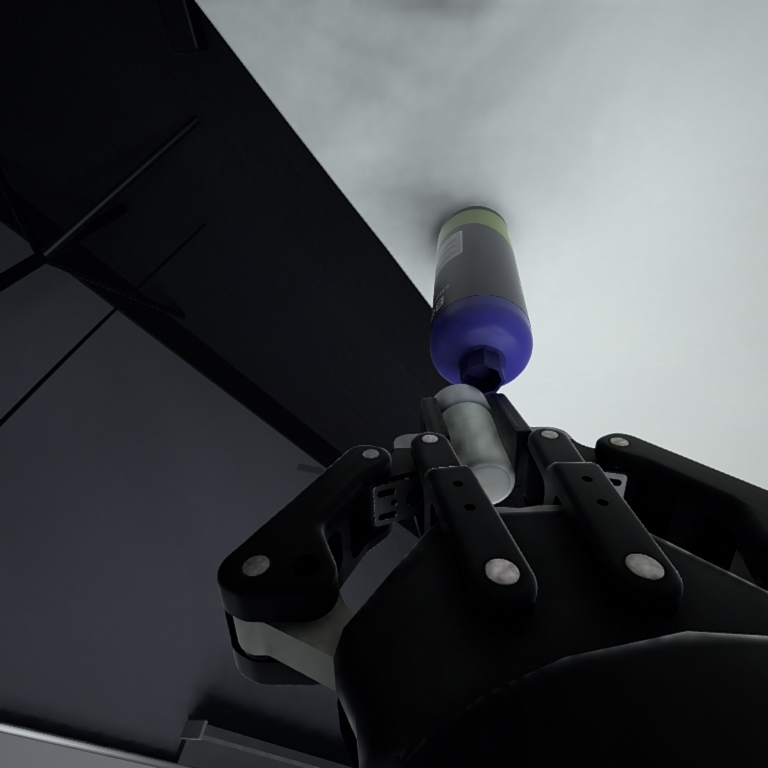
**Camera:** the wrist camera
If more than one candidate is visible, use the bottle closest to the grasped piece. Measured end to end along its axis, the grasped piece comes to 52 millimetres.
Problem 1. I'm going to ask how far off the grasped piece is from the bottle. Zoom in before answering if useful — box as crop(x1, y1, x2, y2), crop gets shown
crop(300, 310, 580, 590)
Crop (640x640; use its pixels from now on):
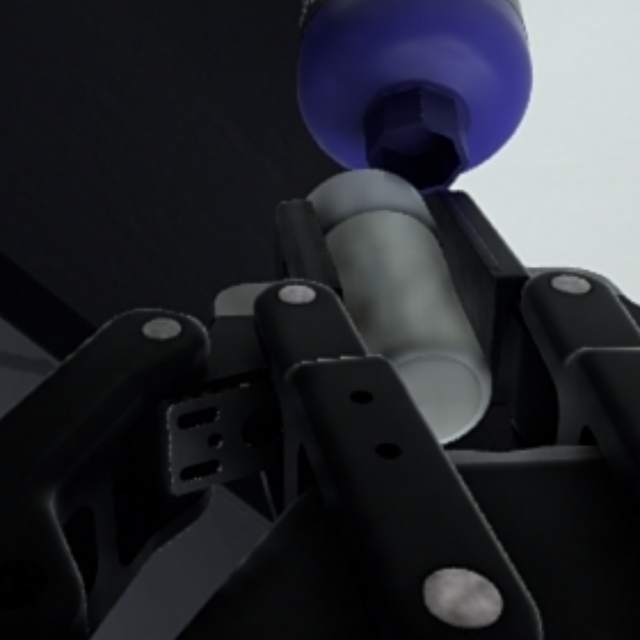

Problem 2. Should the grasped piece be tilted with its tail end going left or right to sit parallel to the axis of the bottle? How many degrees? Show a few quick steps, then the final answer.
Leading end at (360, 228)
50 mm back along its center line: (425, 394)
If it were straight, that would be at (361, 466)
The difference has a component of 67.0 px right
At about 7.04 px/mm, that's 67.0 / 7.04 = 9.5 mm
Its tail end leans asin(9.5 / 50) = 11° that way, so its leading end points left
Answer: 11 deg left

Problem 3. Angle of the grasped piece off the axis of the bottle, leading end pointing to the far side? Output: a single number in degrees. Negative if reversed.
17

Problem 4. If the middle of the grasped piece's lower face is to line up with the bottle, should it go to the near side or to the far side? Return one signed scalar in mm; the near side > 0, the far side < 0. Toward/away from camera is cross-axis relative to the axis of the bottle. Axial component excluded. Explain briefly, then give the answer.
Leading end at (360, 228), bottle at (416, 160)
Gap along the axis ≈ 15.4 mm
Pushed straight on, it lands at (360, 173)
Its miss has a component of 11.3 px to the far side
Scale that way ≈ 3.75 px/mm
Offset = 11.3 / 3.75 = 3.0 mm
Answer: 3.0

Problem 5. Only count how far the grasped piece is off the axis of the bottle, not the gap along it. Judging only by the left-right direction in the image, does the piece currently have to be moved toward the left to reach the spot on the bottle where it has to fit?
No
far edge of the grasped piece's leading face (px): (367, 284)
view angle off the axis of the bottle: 42 deg
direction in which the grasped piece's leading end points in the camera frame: [-0.02, -0.41, 0.91]
